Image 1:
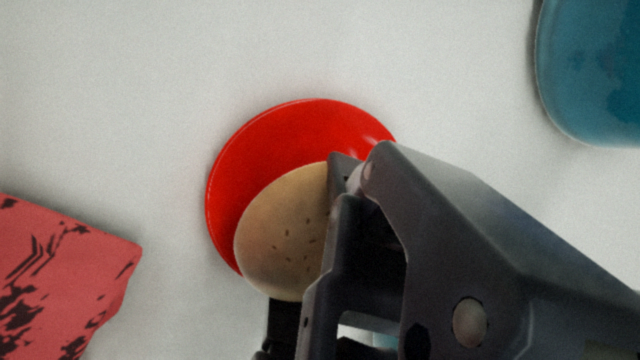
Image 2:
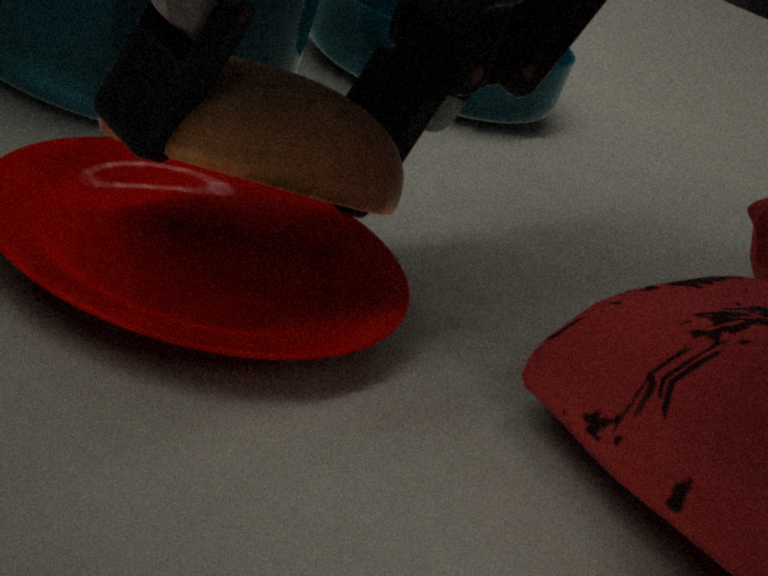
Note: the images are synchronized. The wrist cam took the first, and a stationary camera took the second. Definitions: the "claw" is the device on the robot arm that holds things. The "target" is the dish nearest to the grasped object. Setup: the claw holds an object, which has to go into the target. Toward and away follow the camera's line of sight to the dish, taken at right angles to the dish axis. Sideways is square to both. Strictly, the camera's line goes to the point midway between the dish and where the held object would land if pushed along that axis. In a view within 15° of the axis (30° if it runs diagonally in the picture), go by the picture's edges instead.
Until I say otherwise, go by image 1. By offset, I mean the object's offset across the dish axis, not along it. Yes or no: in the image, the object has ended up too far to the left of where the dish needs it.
Yes
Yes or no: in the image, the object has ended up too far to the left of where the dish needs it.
Yes
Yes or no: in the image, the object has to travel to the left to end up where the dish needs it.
No
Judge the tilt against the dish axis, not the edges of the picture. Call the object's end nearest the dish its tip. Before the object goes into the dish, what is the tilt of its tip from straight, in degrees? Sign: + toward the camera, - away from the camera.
+19.5°
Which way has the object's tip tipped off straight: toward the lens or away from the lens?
Toward the lens, by 19.5°.
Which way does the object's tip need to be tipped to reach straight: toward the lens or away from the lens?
Away from the lens, by 19.5°.
